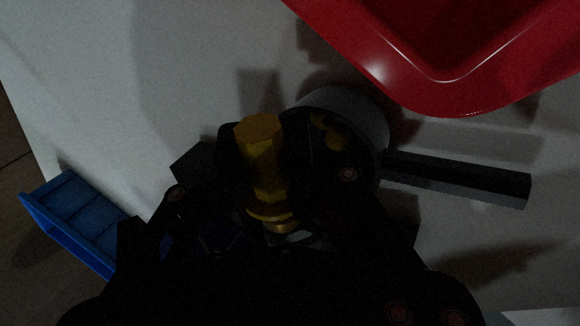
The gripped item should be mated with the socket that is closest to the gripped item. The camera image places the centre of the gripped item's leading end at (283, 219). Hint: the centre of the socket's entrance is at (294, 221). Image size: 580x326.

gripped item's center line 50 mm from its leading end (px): (258, 131)
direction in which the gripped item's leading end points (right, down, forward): [0.15, 0.70, 0.70]
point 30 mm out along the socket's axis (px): (282, 171)
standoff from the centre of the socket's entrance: 4 mm
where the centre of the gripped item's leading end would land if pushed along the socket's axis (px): (285, 224)

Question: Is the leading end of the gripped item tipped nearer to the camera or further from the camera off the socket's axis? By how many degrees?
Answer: further, 6 degrees

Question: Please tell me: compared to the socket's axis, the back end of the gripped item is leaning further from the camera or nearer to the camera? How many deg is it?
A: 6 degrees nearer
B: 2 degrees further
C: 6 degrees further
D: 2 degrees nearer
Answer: A

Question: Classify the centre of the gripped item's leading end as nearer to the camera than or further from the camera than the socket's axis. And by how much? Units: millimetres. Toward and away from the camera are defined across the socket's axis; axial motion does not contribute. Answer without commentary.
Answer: 0 mm
